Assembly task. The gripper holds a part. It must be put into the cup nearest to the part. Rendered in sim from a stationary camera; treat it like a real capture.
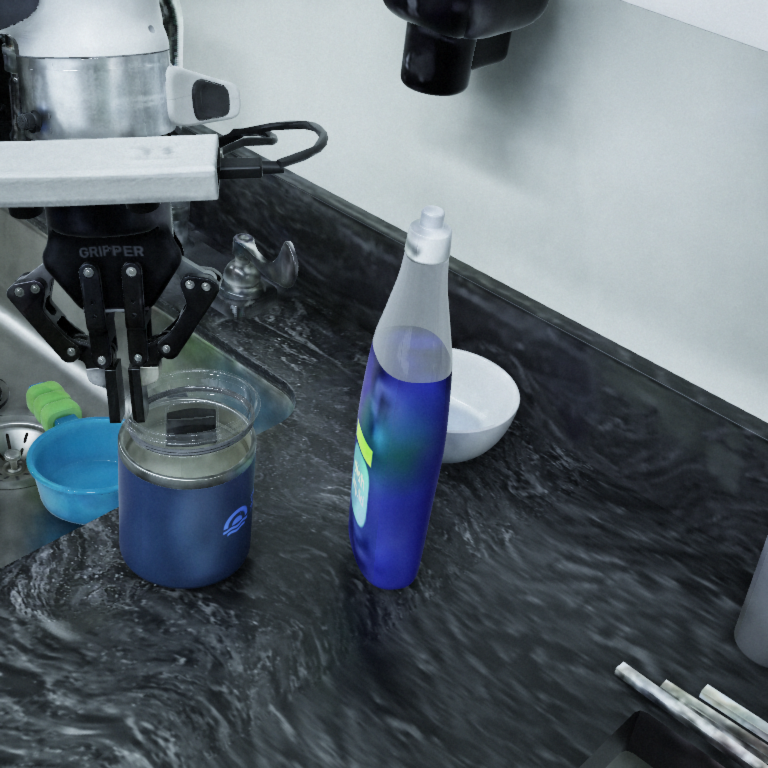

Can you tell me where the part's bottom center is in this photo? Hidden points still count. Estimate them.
[192, 425]
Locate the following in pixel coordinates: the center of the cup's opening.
[187, 436]
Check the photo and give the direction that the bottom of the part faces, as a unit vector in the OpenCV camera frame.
[0.00, 0.86, 0.50]
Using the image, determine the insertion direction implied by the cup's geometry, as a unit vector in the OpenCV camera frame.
[-0.11, 0.82, 0.57]
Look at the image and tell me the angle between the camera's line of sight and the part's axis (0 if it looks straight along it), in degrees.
58 degrees
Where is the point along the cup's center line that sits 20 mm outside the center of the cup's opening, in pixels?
[188, 411]
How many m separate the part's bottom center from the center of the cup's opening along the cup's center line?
0.007 m
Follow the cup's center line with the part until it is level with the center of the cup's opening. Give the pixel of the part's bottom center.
[192, 433]
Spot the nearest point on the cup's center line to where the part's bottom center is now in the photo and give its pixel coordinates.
[187, 428]
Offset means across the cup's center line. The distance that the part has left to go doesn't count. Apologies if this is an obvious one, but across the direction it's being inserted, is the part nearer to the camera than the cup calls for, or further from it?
further
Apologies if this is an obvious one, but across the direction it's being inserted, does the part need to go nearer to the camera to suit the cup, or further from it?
nearer
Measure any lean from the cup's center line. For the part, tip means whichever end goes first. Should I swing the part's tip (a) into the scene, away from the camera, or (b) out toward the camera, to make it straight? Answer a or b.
a
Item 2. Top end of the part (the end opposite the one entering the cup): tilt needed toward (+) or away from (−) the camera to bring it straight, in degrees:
5°
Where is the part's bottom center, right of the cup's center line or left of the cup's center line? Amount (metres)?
Right, 0.003 m
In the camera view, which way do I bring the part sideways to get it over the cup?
To the left
